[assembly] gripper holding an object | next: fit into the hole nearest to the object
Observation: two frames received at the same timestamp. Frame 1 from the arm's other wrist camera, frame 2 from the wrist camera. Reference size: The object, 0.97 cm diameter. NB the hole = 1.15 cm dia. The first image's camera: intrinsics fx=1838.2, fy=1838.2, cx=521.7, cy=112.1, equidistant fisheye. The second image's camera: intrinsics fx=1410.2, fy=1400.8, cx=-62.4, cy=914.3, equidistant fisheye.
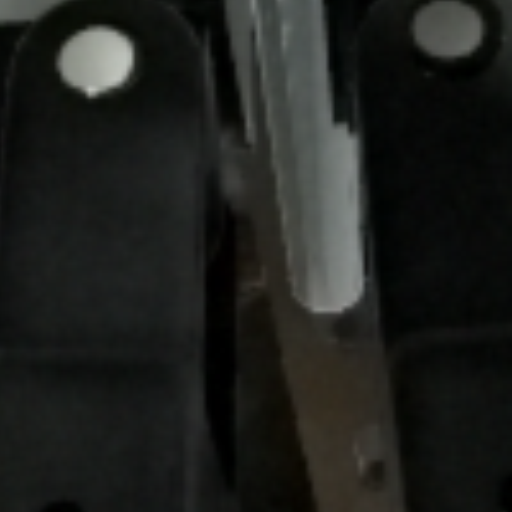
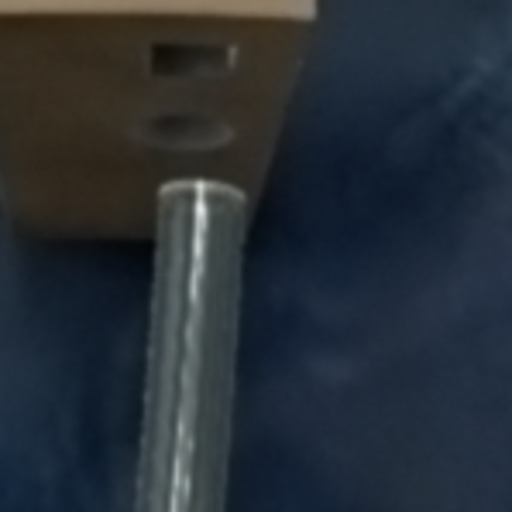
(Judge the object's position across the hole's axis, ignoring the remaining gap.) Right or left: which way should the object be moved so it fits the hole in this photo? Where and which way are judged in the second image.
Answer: left
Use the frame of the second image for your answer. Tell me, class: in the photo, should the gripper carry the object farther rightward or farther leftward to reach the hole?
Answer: It should carry it farther leftward.
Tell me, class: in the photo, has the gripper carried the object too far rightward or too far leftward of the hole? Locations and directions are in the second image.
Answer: It has carried it too far rightward.
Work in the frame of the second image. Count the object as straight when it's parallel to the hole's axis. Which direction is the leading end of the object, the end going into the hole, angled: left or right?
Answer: right
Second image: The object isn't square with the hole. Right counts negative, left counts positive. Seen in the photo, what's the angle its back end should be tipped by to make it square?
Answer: -4.2°
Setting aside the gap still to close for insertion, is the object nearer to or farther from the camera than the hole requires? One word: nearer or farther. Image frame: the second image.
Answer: farther
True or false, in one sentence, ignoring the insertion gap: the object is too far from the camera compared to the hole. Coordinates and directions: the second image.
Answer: True, it is too far from the camera.
